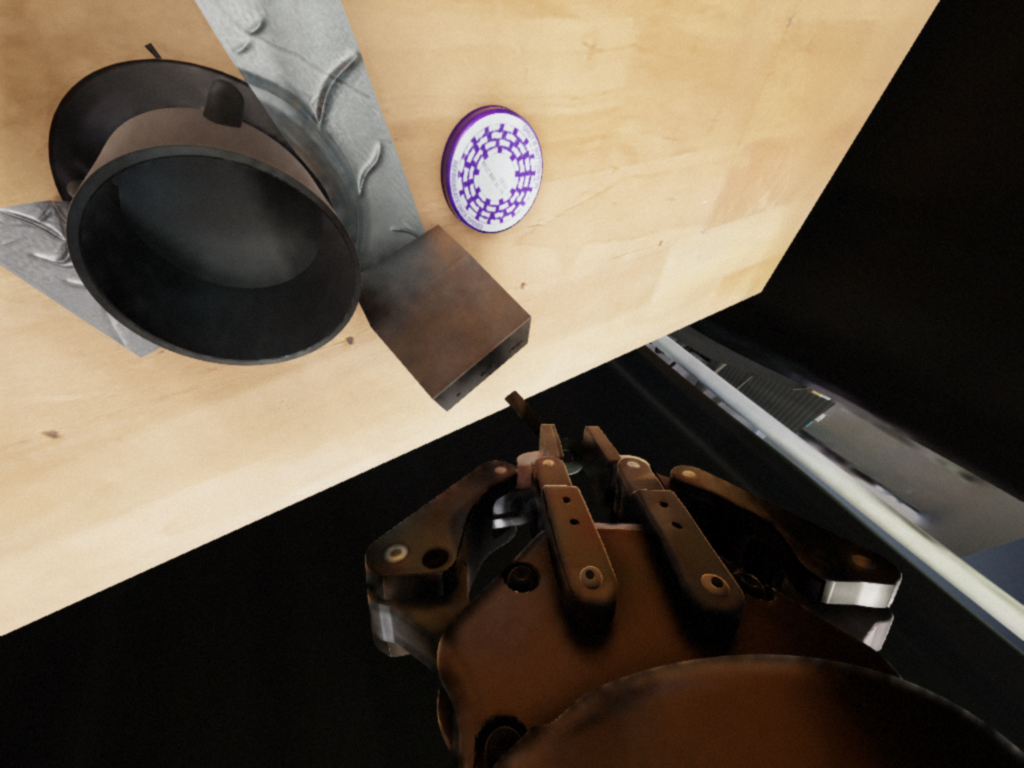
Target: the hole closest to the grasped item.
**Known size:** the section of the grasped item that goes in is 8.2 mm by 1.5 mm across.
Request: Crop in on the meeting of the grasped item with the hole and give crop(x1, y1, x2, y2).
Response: crop(460, 330, 570, 440)
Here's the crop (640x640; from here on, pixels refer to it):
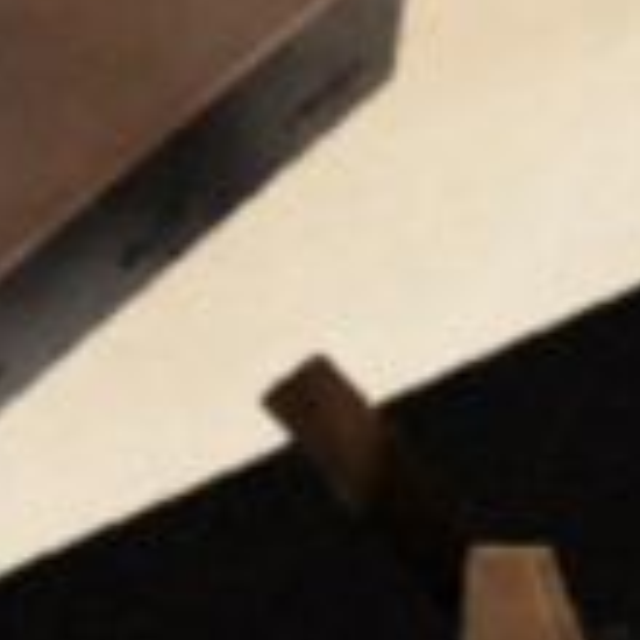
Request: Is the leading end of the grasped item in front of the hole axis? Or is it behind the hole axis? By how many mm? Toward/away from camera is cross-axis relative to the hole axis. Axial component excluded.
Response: Unclear from this view: probably between 14.0 mm in front and 4.0 mm in front. A closer look or another angle would help.
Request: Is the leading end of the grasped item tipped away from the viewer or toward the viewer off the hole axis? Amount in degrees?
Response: away, 4 deg
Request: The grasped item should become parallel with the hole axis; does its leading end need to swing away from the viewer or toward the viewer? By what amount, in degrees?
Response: toward, 4 deg
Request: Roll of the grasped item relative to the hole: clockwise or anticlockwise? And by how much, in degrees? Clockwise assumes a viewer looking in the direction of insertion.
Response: Can't tell exactly from this view: somewhere between 21 deg clockwise and 10 deg anticlockwise. I'd look again from closer, or from another side.
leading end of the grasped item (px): [287, 372]
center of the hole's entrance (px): [161, 232]
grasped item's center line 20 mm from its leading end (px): [432, 529]
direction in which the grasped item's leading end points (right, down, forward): [-0.66, -0.71, 0.24]
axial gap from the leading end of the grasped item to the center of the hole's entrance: 19.9 mm
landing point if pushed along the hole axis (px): [148, 220]
